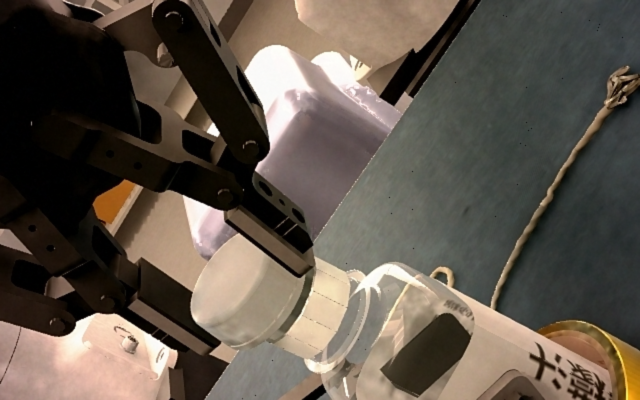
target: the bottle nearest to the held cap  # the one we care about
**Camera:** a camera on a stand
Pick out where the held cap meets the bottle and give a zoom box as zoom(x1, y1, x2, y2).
zoom(150, 200, 350, 400)
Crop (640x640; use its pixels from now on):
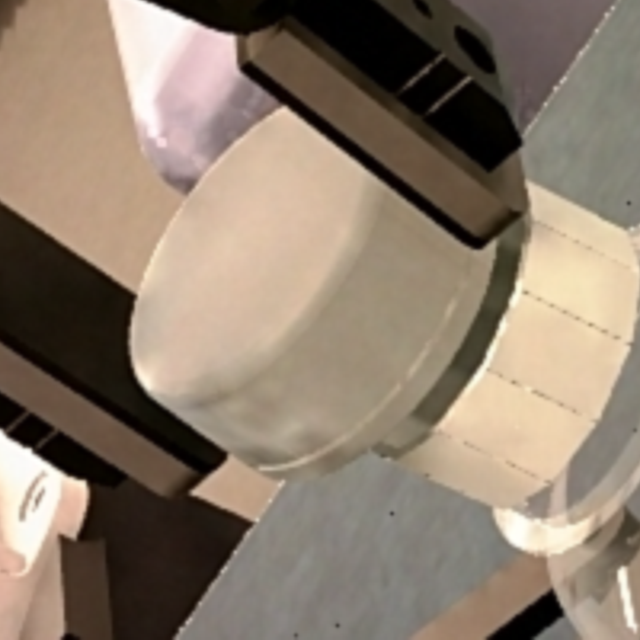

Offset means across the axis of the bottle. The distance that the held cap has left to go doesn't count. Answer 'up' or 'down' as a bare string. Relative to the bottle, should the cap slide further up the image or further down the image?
up

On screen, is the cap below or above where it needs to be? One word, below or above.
below

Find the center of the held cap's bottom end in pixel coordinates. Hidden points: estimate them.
(366, 323)

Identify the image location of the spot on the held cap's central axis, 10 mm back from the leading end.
(302, 276)

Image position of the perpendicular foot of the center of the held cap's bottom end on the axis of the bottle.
(397, 292)

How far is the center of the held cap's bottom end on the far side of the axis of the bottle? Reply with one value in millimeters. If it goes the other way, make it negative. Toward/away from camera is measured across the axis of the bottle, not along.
4.4

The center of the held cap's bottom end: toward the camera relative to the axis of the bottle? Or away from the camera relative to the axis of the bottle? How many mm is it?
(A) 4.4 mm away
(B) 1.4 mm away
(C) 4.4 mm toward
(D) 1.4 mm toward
A

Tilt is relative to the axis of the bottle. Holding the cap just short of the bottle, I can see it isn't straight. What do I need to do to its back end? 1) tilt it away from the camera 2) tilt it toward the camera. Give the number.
1

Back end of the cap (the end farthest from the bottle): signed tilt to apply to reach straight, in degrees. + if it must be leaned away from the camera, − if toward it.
7°

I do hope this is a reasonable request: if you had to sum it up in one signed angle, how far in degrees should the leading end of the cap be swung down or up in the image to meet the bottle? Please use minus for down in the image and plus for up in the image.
+9°

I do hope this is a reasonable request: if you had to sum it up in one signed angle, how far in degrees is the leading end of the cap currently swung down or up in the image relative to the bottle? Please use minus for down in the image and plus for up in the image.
-9°

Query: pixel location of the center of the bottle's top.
(442, 313)

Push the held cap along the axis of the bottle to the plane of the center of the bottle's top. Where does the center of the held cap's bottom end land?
(410, 344)

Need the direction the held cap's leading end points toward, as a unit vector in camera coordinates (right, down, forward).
[0.68, 0.56, 0.47]

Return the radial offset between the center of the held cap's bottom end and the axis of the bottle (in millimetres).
6.3
